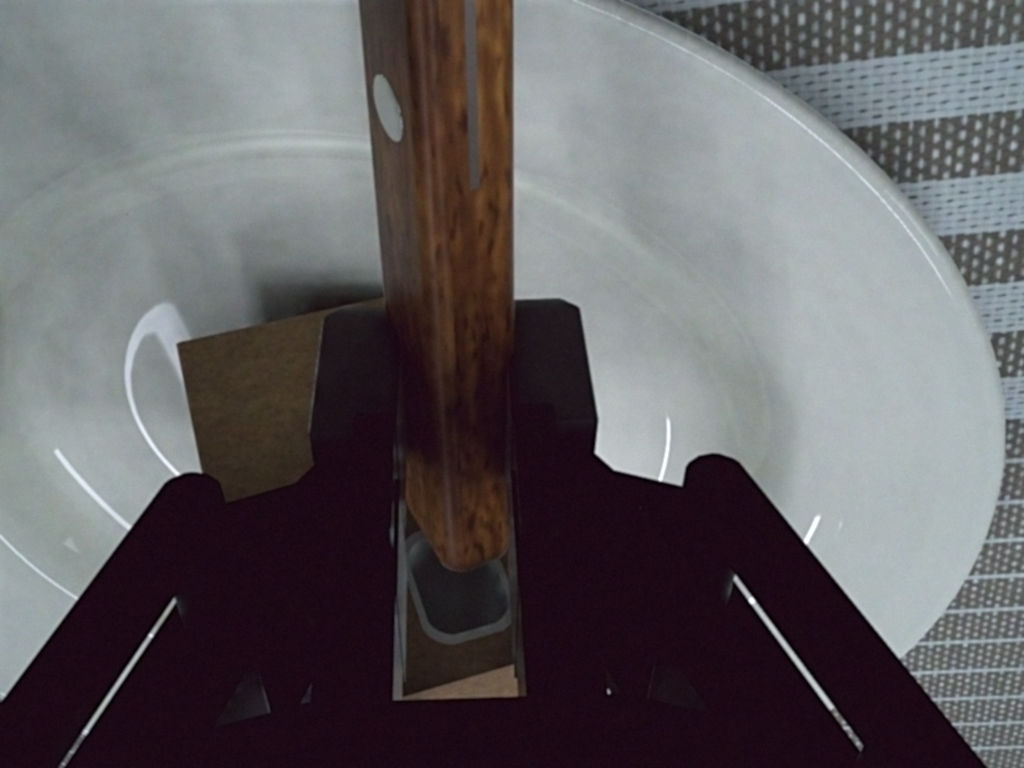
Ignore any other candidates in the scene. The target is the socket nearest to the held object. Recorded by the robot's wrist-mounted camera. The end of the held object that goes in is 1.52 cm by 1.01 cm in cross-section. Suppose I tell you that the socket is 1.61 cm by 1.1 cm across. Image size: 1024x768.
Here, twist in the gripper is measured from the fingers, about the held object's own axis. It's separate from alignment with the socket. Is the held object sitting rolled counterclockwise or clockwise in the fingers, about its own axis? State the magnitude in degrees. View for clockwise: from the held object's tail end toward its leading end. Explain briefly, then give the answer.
Across its leading end, its midline runs from (427, 543) to (487, 518)
Square in the fingers, that would run from (424, 532) to (491, 529)
So it's rolled about 25° counterclockwise
Final answer: Counterclockwise, 25°
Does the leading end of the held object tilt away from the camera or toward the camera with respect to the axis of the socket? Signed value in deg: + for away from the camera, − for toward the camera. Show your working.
If it were straight, the held object would be seen about 37° from end-on
It's seen about 36° from end-on
Its tail end leans 37 - 36 = 1° toward the camera, so its leading end points away from the camera
Final answer: +1
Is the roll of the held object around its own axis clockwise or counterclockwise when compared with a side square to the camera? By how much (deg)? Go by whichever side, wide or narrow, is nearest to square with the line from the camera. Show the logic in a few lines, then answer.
Across its leading end, its midline runs from (427, 543) to (487, 518)
Square to the camera, that would run from (424, 532) to (491, 529)
So it's rolled about 25° counterclockwise
Final answer: Counterclockwise, 25°
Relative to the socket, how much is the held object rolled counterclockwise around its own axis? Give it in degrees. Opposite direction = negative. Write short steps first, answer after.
Across its leading end, its midline runs from (427, 543) to (487, 518)
Matched to the socket, that would run from (425, 539) to (489, 522)
So it's rolled about 10° counterclockwise
Final answer: +10
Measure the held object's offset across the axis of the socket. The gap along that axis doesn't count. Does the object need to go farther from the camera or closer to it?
Farther from the camera, by 2.0 mm.
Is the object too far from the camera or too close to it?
Too close to the camera, by 2.0 mm.
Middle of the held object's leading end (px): (457, 530)
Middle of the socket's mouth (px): (457, 579)
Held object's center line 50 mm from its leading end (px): (445, 215)
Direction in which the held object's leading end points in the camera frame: [-0.01, 0.69, 0.73]
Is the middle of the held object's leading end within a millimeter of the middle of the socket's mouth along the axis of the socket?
No
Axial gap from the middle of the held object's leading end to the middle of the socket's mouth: 13.4 mm
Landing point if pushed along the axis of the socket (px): (460, 591)
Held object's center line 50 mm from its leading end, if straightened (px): (441, 212)
